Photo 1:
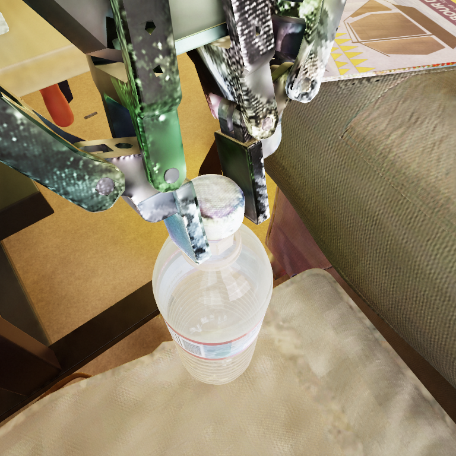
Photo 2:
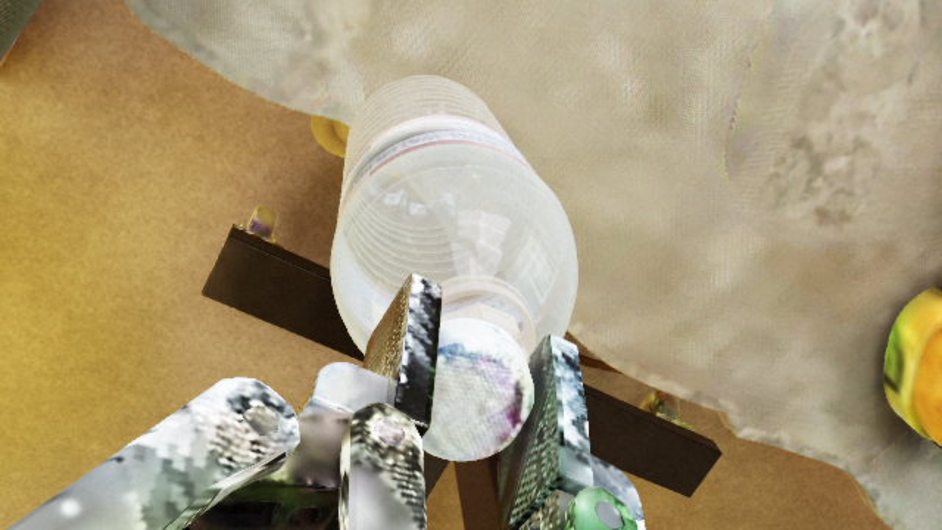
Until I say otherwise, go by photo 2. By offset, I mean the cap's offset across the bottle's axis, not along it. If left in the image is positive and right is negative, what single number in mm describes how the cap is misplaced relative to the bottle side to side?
+4 mm
